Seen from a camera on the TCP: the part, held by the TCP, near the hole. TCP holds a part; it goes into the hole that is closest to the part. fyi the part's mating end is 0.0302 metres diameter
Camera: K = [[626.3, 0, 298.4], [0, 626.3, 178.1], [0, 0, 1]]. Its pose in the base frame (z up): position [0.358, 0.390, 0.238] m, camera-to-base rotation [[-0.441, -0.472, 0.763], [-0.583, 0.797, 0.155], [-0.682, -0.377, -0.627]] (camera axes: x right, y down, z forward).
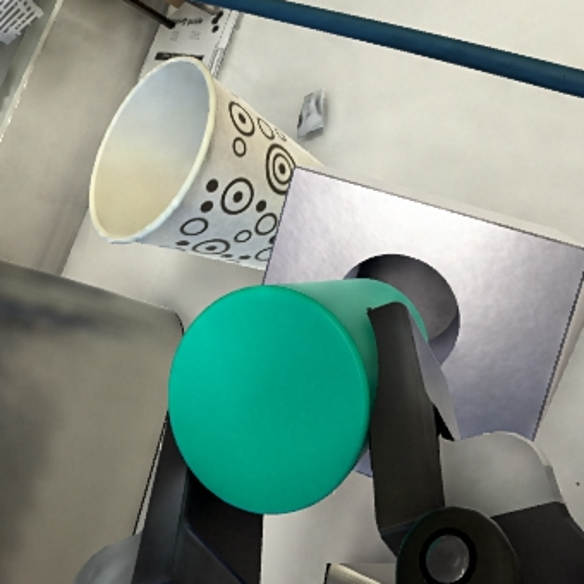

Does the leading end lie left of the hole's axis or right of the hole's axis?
left
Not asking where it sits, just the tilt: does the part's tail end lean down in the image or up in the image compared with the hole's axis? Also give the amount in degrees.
8 degrees up
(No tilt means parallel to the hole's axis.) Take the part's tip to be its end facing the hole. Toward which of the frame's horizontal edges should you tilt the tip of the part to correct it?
Toward the top edge
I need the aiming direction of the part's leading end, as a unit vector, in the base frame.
[0.50, 0.06, -0.86]
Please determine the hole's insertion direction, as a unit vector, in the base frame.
[0.63, 0.00, -0.78]
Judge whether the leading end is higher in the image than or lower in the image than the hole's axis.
lower
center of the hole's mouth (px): (393, 317)
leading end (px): (362, 345)
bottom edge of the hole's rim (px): (393, 381)
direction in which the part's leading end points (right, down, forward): [0.33, 0.14, 0.93]
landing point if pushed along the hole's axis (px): (374, 326)
